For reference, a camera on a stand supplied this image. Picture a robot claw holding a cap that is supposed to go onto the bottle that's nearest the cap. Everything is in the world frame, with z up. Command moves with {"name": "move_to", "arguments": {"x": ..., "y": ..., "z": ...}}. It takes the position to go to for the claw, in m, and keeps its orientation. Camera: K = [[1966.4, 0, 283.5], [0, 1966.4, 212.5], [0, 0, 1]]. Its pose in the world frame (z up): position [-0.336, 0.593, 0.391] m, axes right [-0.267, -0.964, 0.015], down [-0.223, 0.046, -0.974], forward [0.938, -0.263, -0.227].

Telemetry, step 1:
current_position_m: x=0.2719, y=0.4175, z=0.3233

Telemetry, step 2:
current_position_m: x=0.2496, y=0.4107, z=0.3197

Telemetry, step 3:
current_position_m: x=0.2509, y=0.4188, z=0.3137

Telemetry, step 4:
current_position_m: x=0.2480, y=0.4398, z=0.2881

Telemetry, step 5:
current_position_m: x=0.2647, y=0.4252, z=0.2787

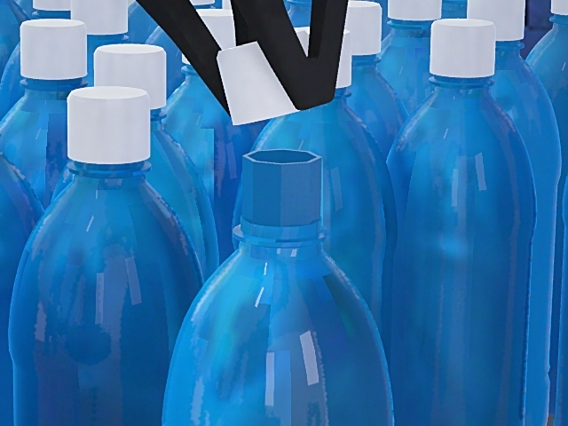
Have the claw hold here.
{"name": "move_to", "arguments": {"x": 0.2647, "y": 0.4252, "z": 0.2787}}
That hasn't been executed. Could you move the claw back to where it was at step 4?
{"name": "move_to", "arguments": {"x": 0.2480, "y": 0.4398, "z": 0.2881}}
